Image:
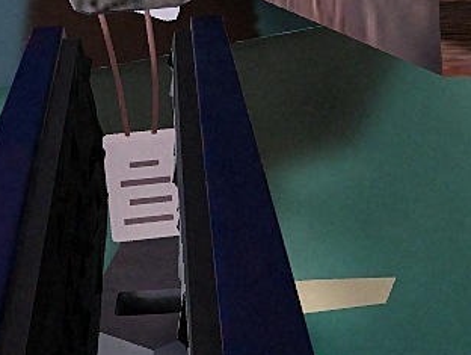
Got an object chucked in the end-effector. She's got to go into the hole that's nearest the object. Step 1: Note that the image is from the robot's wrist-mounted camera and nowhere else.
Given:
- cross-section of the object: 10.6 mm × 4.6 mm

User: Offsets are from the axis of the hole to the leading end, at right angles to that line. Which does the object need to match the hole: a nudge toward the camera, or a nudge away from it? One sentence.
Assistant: It needs a nudge away from the camera.
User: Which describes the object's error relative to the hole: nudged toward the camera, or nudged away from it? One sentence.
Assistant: It's nudged toward the camera.
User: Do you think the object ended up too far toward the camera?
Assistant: Yes
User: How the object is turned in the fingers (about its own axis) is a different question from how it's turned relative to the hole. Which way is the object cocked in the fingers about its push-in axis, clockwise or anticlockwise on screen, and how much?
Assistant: anticlockwise, 7°
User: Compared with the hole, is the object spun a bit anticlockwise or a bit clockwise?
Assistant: anticlockwise
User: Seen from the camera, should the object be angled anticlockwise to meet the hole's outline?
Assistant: No
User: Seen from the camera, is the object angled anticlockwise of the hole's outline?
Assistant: Yes
